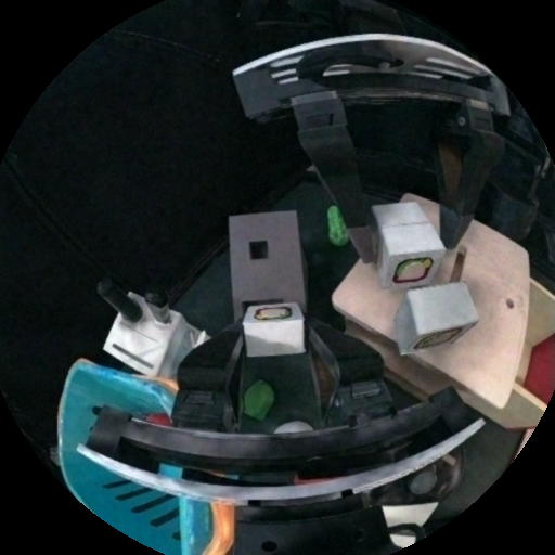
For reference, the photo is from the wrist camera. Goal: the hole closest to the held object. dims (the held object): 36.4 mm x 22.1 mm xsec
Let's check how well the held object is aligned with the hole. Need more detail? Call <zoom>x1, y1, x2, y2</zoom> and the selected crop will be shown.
<zoom>210, 250, 330, 370</zoom>
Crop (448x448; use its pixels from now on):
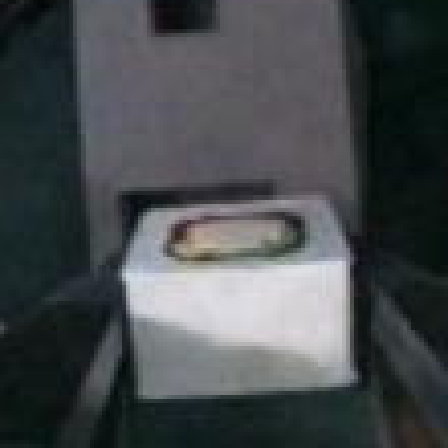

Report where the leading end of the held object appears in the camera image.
(238, 255)

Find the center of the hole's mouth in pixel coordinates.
(199, 236)

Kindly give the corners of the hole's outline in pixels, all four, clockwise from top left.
(118, 192), (274, 180), (282, 279), (126, 290)

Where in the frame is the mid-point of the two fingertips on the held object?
(238, 259)

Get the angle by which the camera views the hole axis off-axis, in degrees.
6

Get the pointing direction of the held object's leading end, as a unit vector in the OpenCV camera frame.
[-0.03, -0.15, 0.99]

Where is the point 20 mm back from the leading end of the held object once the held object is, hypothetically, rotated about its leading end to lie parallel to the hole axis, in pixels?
(237, 268)

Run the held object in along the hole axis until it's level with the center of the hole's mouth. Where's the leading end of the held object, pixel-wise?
(240, 238)

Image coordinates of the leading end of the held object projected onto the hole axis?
(188, 253)

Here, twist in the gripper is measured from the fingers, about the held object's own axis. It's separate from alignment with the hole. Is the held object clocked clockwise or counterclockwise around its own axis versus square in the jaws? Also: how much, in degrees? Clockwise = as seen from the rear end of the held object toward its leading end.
3 degrees counterclockwise

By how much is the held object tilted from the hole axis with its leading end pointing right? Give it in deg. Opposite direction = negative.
-1

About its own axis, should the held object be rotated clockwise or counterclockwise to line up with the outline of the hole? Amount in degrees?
1 degree counterclockwise

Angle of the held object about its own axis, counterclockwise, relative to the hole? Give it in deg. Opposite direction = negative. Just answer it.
-1

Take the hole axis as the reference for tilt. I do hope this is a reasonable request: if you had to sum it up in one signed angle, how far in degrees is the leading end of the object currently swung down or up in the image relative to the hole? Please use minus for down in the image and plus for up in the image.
+13°

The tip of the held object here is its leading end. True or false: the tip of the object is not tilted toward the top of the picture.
False

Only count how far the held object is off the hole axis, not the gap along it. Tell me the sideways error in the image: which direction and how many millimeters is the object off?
Right, 10.1 mm

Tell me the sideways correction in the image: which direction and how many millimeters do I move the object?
Left, 10.1 mm
